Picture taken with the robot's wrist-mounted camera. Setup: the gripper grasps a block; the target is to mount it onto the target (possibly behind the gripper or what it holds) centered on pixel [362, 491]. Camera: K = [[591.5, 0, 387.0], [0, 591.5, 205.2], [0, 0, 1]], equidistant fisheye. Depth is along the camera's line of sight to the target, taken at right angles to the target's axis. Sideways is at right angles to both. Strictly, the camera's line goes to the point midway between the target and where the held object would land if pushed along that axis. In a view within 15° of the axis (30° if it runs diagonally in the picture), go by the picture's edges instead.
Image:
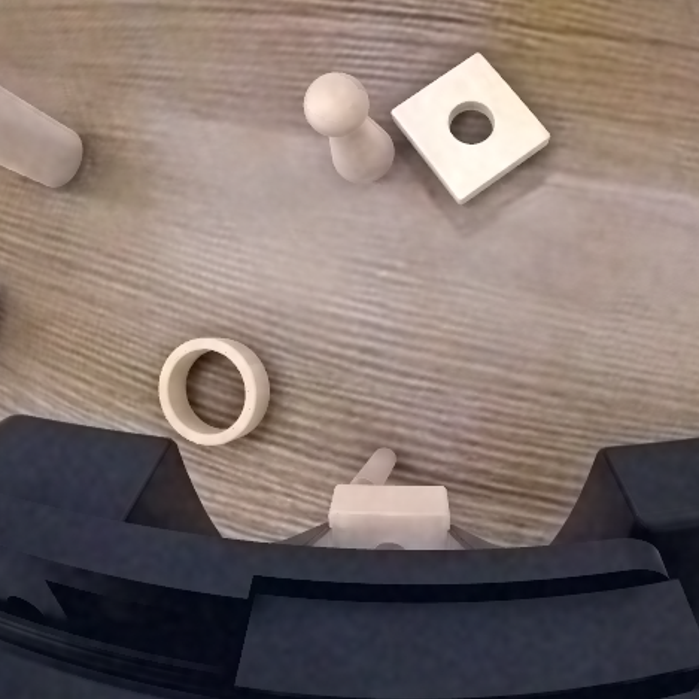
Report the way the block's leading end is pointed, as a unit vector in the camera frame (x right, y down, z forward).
[0.03, -0.02, 1.00]
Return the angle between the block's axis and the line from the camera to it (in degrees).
33°
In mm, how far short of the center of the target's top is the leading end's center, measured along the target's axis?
6.9 mm
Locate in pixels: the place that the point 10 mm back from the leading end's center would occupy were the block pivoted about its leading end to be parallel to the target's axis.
(385, 540)
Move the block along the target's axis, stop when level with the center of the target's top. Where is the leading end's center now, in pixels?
(393, 521)
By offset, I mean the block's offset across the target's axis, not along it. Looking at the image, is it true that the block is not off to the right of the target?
No
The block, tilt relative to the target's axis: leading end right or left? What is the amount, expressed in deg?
left, 11°
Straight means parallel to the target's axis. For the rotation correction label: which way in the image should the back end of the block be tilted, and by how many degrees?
Left, 11°
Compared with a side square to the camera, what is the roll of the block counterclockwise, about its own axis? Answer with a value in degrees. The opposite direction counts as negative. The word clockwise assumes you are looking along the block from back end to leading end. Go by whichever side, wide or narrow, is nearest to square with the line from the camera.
2
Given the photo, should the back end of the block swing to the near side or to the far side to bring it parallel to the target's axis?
near side
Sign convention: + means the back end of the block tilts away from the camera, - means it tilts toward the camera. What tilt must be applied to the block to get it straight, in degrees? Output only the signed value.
-10
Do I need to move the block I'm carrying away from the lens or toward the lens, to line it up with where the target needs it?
I need to move it toward the lens.
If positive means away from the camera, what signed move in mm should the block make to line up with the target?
-4.1 mm
